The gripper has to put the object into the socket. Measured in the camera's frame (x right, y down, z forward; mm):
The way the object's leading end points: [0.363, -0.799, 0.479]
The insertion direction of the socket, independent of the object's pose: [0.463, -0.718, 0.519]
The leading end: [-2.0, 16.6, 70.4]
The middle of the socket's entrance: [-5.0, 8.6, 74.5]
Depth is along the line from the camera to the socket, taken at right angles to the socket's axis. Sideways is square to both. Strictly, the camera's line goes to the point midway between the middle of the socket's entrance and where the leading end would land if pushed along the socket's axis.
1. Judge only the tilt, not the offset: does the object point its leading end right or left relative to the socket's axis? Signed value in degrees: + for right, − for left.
-7
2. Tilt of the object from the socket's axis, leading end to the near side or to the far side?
Near side
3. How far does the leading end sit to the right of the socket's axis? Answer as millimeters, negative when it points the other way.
+6.9
